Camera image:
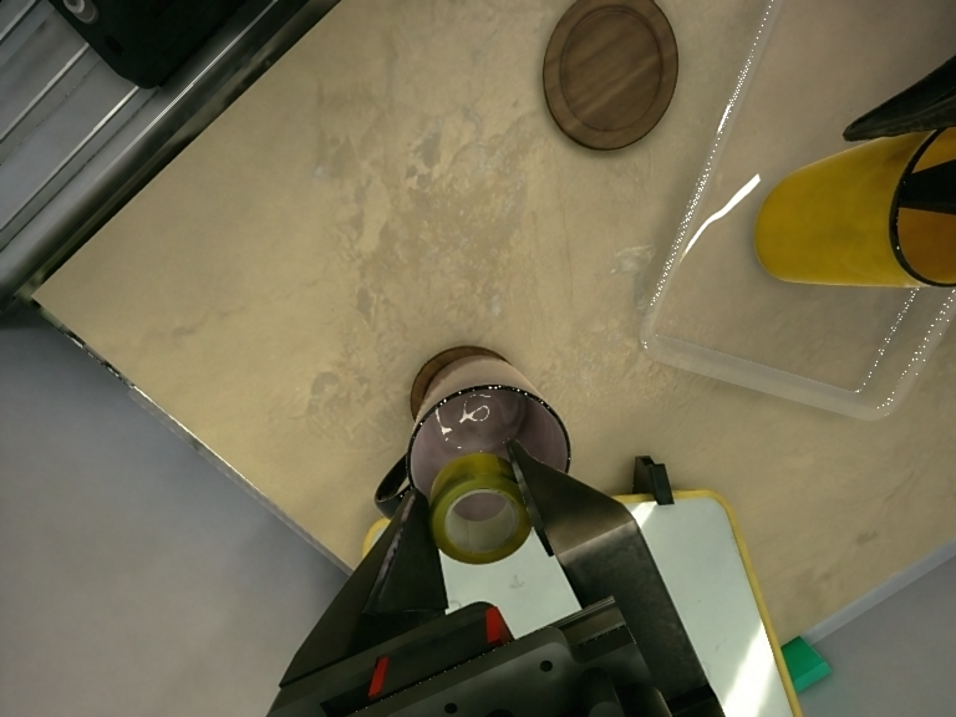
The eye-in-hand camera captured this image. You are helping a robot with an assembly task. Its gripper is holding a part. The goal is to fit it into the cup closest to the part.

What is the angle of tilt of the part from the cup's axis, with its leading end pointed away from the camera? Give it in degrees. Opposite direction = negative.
0
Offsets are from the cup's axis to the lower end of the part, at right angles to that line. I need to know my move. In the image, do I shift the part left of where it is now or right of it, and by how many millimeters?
Right of it, 8.7 mm
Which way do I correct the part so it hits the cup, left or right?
right
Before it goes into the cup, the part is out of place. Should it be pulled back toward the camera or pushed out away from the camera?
Pulled back
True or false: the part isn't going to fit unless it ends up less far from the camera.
True
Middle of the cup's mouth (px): (490, 462)
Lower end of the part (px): (478, 495)
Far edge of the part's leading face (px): (485, 535)
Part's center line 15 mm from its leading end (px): (481, 517)
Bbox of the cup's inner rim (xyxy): [411, 389, 566, 528]
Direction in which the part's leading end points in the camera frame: [-0.07, -0.24, 0.97]
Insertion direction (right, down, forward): [-0.08, -0.23, 0.97]
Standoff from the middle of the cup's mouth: 18.3 mm
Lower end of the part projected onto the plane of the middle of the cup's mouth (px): (476, 474)
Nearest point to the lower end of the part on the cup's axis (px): (494, 482)
